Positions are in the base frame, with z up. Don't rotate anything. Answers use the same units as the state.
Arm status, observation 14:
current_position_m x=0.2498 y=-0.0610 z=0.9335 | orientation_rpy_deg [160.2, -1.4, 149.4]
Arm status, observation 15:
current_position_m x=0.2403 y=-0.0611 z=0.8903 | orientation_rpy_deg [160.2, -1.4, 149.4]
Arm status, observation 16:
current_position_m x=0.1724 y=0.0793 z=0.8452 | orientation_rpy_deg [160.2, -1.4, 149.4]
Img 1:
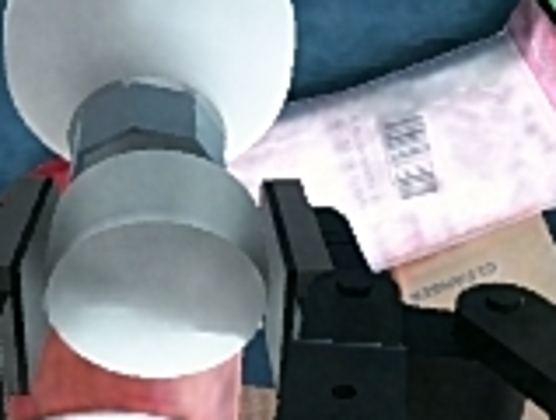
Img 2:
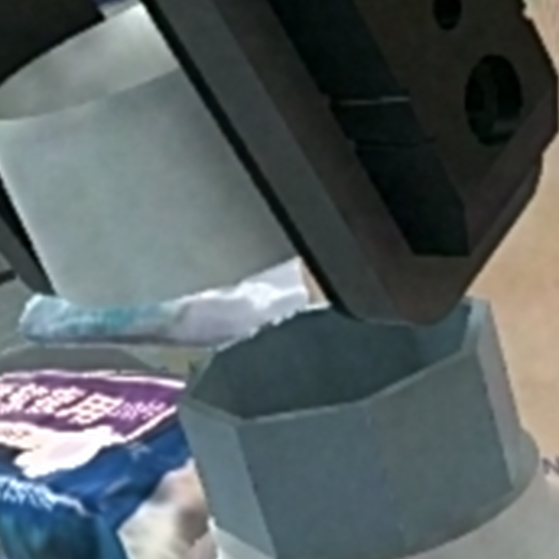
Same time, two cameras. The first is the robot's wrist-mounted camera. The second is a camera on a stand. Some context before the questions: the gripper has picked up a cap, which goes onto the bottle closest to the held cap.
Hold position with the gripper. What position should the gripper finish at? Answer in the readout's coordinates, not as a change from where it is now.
x=0.1724 y=0.0793 z=0.8452

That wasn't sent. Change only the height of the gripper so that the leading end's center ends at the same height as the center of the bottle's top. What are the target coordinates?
x=0.1724 y=0.0793 z=0.8288

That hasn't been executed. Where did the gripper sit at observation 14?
x=0.2498 y=-0.0610 z=0.9335
